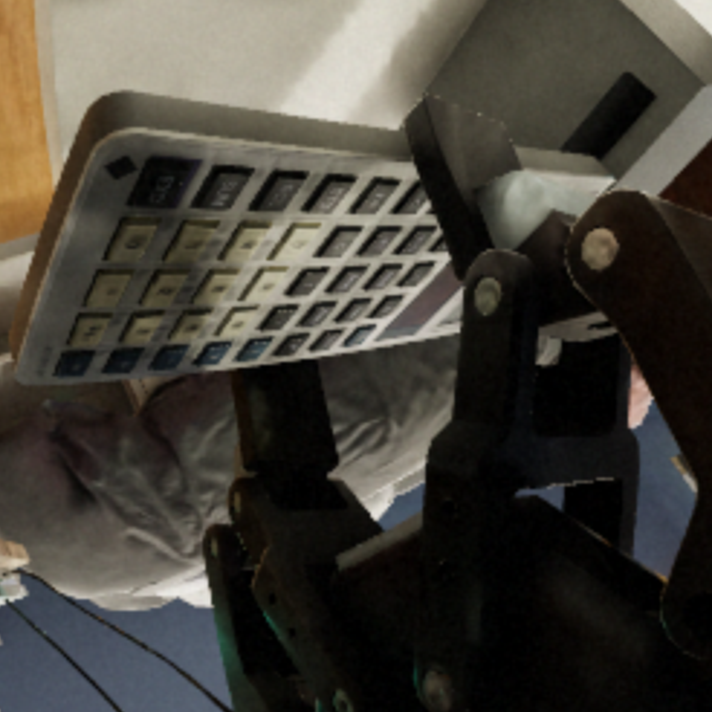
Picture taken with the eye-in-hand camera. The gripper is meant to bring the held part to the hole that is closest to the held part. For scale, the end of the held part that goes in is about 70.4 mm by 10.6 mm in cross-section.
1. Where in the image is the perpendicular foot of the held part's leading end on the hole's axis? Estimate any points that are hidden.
(517, 175)
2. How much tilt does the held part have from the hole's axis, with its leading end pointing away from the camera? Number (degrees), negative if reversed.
3
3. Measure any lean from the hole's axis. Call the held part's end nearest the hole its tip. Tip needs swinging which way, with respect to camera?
Toward the camera.
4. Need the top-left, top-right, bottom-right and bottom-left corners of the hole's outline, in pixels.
(628, 66), (656, 97), (519, 249), (497, 221)
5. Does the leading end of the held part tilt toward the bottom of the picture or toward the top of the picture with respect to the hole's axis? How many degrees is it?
8 degrees down
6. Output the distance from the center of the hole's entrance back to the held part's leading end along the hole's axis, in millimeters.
29.8
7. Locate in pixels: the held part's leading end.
(524, 249)
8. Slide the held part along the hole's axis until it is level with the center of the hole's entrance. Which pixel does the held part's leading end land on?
(576, 230)
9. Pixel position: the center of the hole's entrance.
(571, 164)
